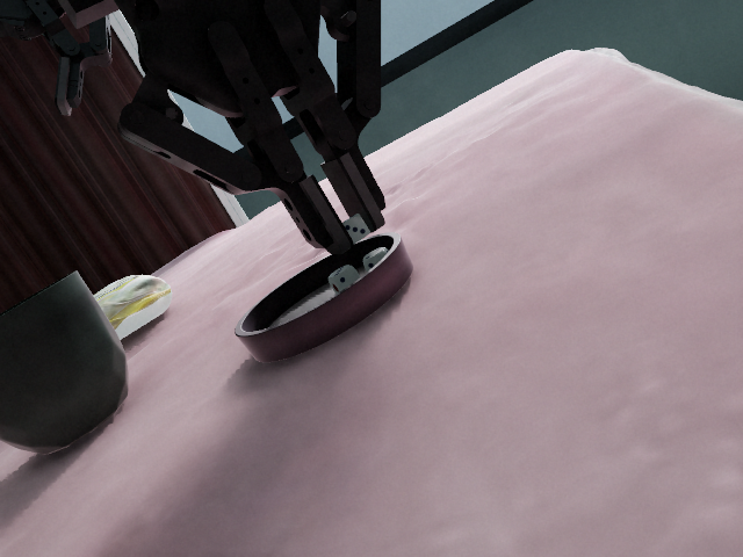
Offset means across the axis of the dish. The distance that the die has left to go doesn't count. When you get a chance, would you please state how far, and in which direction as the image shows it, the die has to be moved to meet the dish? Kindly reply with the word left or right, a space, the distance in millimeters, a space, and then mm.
left 26.8 mm

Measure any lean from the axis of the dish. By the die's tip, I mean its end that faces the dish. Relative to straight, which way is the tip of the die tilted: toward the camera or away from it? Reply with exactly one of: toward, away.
toward

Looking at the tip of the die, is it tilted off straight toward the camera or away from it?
Toward

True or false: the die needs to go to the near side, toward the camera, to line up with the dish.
True

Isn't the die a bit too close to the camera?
No

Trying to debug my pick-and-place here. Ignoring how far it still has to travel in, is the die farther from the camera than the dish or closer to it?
Farther
